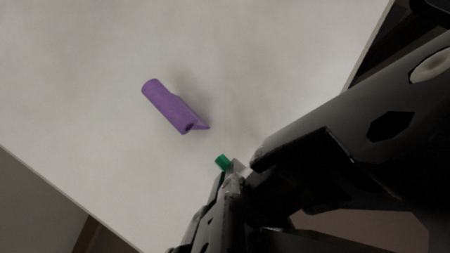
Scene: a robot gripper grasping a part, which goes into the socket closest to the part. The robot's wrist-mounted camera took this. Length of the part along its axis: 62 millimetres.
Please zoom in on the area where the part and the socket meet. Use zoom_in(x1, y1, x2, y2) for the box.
zoom_in(150, 90, 250, 190)
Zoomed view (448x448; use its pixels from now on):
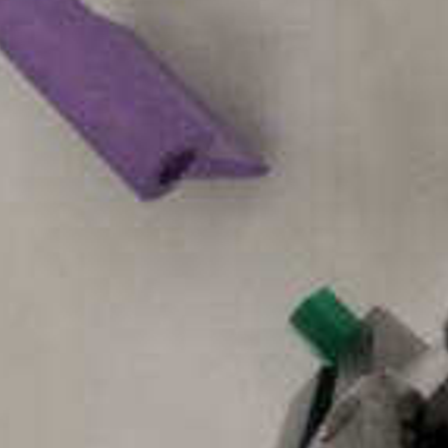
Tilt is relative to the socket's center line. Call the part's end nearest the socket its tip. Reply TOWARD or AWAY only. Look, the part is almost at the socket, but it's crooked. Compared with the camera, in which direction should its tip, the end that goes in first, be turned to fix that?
TOWARD
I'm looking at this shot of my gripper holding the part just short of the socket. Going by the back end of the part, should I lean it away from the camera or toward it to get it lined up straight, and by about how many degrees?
Away from the camera, 7°
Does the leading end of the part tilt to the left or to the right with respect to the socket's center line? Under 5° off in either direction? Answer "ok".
ok
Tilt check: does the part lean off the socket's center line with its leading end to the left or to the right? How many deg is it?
0°
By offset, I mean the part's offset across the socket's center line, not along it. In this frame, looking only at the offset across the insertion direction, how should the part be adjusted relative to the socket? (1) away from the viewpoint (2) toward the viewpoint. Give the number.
1
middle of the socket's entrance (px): (177, 166)
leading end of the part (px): (306, 306)
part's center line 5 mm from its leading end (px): (330, 331)
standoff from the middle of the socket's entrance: 32.0 mm
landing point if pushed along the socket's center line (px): (159, 153)
